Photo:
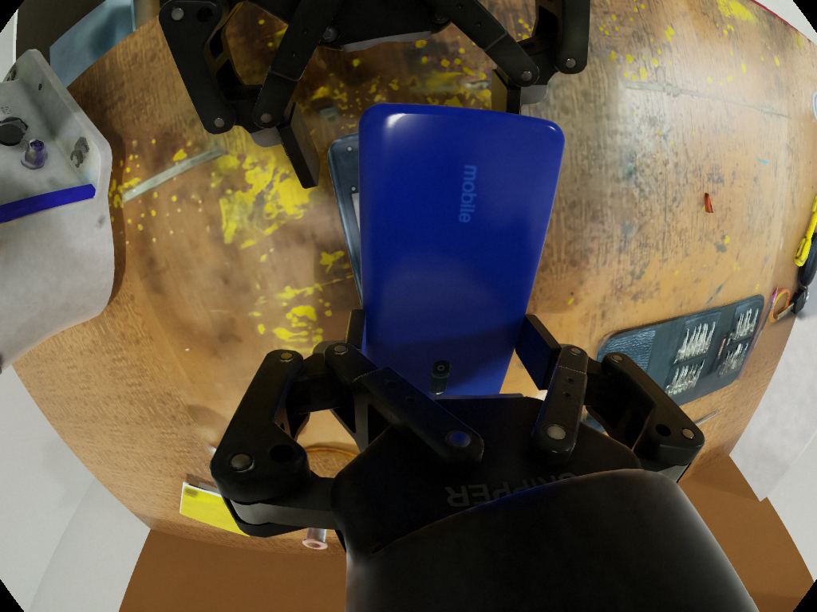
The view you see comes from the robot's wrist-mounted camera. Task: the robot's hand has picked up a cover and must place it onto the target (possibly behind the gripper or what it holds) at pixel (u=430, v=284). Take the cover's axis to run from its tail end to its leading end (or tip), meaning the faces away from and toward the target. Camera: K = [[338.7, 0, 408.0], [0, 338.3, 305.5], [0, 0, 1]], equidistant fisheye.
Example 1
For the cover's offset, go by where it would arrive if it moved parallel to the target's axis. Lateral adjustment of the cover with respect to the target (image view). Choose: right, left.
Left

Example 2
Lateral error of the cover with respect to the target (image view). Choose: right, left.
Right

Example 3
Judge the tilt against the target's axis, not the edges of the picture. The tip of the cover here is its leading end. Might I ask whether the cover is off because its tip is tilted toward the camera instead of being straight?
Yes

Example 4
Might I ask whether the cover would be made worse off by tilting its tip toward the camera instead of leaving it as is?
Yes

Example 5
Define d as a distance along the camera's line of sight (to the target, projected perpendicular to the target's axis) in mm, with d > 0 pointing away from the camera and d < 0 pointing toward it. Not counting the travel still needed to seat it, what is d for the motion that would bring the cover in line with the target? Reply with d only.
4

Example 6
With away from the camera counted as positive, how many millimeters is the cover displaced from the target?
-4 mm

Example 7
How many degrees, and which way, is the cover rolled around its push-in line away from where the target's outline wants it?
11° clockwise.
